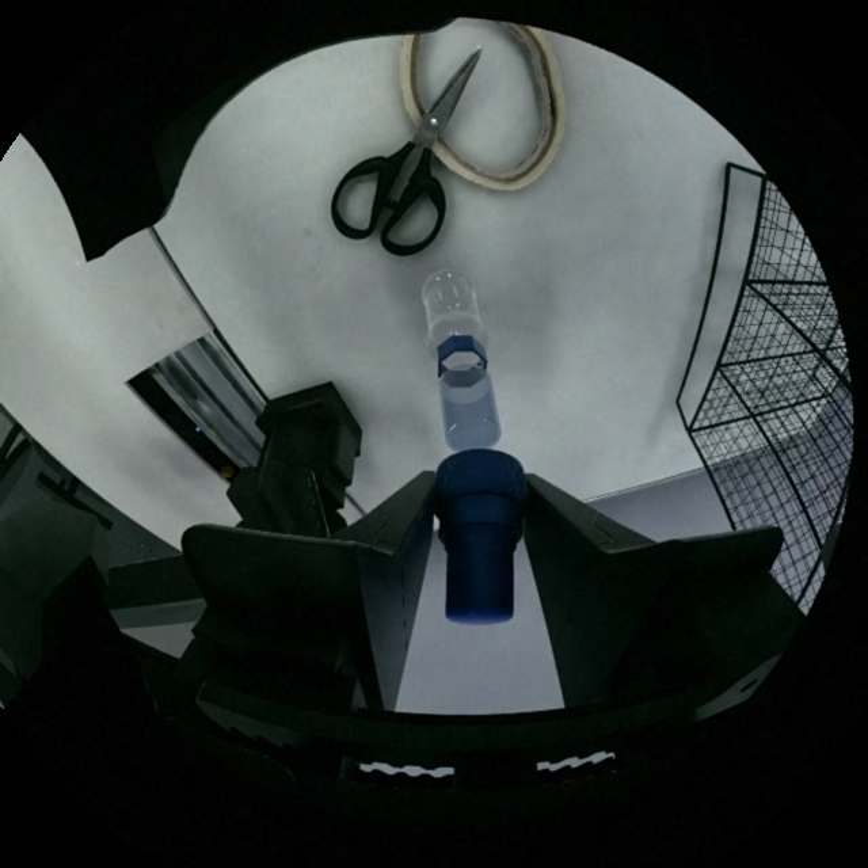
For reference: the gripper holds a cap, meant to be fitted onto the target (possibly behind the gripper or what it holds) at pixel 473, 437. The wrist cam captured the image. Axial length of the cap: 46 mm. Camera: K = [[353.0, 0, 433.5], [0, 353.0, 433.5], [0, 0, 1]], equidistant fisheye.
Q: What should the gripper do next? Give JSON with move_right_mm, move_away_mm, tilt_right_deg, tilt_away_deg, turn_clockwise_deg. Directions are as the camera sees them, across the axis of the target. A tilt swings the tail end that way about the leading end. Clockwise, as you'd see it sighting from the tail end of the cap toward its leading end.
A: {"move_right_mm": -0.3, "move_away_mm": 4.4, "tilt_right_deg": 6, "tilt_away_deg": 1, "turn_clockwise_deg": 0}
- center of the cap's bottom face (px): x=480, y=475
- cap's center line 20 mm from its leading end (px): x=480, y=533
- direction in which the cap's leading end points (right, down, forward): [0.07, -0.76, 0.65]
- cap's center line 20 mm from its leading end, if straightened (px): x=488, y=532
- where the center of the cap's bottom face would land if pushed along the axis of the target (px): x=473, y=429
